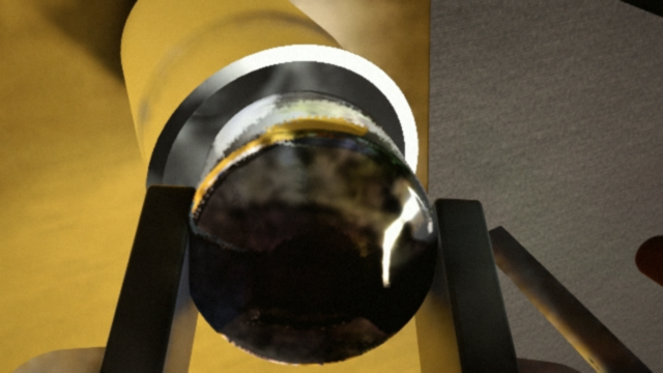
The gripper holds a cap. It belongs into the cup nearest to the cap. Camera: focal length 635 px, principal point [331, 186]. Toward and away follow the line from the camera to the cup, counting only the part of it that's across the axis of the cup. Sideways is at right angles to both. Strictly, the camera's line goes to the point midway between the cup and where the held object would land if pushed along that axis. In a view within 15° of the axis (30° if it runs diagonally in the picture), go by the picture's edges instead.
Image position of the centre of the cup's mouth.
[290, 179]
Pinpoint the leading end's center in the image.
[303, 189]
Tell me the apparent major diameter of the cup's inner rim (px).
253
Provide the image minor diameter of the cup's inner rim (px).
207
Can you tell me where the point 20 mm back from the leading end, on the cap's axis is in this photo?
[309, 233]
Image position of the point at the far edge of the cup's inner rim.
[339, 257]
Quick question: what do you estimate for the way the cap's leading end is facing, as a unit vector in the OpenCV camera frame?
[-0.09, -0.35, 0.93]
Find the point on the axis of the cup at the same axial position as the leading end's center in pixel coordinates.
[308, 209]
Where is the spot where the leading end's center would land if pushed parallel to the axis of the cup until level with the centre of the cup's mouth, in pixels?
[284, 159]
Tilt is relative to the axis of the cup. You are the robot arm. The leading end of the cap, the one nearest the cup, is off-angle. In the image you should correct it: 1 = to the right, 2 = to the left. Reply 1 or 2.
2
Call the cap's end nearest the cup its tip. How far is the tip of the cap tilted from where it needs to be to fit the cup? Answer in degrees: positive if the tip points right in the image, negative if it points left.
+8°
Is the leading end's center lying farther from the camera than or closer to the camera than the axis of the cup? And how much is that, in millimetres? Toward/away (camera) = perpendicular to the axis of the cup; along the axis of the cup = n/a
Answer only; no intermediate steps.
4.9 mm closer
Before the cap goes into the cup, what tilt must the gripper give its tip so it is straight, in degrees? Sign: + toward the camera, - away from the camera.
+18°
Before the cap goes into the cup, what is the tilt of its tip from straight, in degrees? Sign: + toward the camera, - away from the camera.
-18°
